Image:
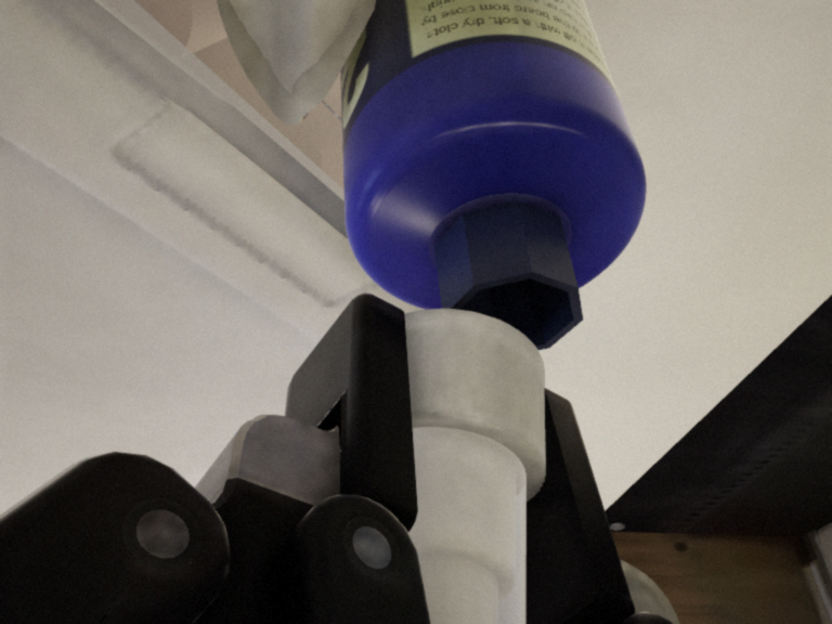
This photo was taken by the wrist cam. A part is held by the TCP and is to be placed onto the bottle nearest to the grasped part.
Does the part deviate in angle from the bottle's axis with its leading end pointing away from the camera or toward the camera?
away

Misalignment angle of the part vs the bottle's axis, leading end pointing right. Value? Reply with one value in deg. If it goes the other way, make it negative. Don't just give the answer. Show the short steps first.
Leading end at (449, 371)
30 mm back along its center line: (434, 567)
If it were straight, that would be at (474, 576)
The difference has a component of 37.3 px left
At about 8.14 px/mm, that's 37.3 / 8.14 = 4.6 mm
Its back end leans asin(4.6 / 30) = 9° that way, so its leading end points right
Answer: +9

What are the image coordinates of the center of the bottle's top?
(514, 318)

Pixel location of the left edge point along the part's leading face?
(357, 374)

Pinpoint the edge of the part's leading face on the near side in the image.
(437, 307)

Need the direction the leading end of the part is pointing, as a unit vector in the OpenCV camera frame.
[0.09, -0.74, 0.67]

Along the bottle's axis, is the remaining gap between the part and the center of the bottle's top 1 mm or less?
no

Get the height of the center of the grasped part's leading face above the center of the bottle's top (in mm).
8.7 mm

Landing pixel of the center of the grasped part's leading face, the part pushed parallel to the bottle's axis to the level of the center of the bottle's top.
(443, 323)
